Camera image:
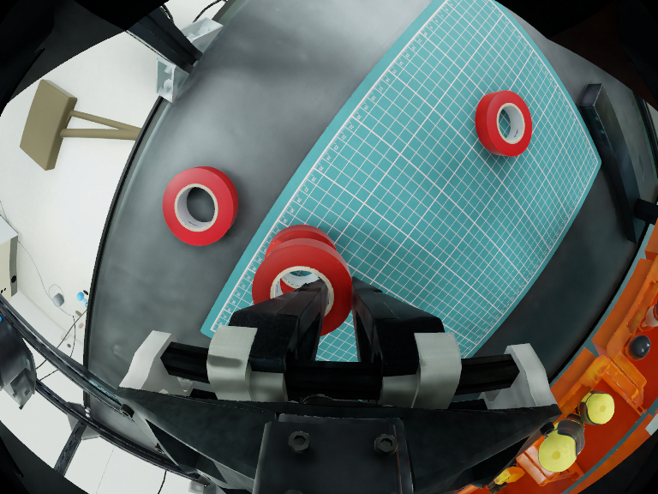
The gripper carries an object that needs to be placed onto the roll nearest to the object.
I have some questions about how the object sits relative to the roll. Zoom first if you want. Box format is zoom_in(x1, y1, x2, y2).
zoom_in(210, 180, 400, 370)
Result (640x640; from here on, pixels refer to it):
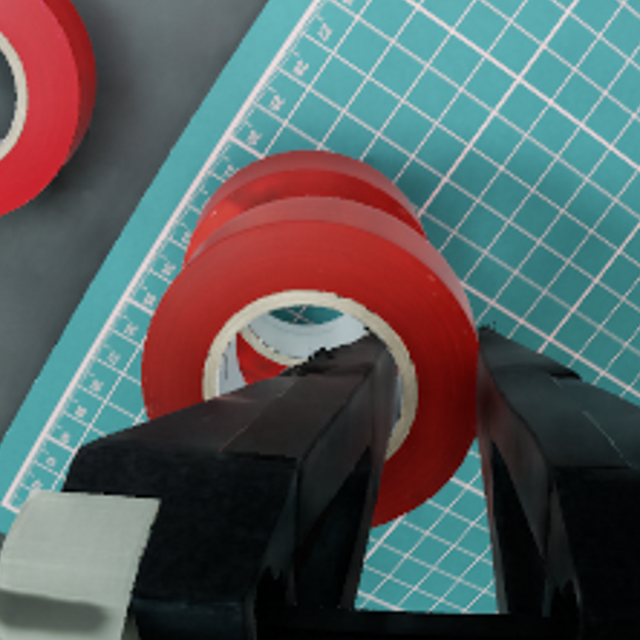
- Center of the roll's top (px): [308, 298]
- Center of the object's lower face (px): [319, 350]
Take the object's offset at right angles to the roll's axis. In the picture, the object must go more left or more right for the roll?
More left
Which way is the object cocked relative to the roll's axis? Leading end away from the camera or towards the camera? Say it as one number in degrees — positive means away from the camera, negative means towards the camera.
6
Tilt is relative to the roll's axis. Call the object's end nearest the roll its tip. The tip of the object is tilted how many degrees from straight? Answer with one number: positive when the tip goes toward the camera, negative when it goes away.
-6°
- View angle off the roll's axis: 25°
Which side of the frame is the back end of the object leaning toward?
Left
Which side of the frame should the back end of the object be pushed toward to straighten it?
Right
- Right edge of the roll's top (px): [441, 292]
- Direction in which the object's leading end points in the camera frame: [0.00, -0.26, 0.97]
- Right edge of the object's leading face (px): [479, 348]
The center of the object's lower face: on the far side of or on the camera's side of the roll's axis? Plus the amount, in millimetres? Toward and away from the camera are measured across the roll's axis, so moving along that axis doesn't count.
Camera's side, 6 mm
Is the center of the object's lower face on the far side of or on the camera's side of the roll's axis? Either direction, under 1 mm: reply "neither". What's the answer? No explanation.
Camera's side
